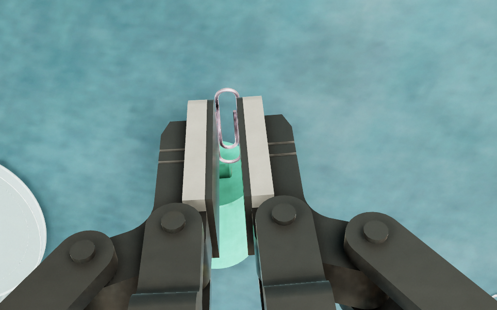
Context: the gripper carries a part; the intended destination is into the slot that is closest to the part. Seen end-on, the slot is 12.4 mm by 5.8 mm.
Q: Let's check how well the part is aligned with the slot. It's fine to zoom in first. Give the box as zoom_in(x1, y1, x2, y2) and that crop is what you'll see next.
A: zoom_in(170, 60, 320, 210)
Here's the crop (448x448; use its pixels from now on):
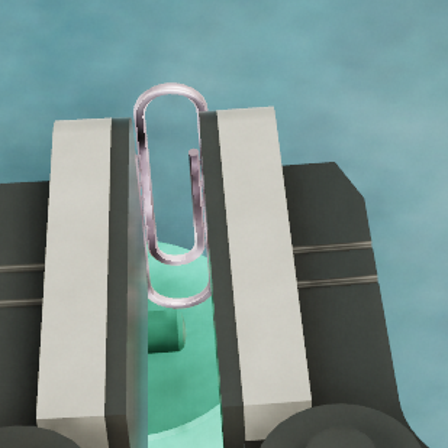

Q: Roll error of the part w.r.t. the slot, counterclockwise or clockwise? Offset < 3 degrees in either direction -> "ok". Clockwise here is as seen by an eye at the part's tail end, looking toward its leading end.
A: ok

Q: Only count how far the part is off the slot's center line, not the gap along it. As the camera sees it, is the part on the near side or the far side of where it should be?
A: the near side

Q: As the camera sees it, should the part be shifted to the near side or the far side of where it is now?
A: the far side

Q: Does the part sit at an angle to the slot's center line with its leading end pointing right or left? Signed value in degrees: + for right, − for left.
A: 1

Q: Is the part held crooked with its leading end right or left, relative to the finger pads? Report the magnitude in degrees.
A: 0 degrees

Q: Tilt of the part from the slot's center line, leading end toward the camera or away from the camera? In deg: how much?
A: 0 degrees

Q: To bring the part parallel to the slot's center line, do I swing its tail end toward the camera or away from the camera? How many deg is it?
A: 0 degrees
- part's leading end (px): [181, 306]
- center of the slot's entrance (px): [125, 333]
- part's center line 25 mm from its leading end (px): [165, 118]
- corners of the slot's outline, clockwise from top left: [63, 317], [184, 308], [187, 350], [64, 359]
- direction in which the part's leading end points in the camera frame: [0.04, 0.68, 0.73]
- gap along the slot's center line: 5 mm
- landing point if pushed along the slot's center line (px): [184, 342]
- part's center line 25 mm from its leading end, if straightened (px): [170, 117]
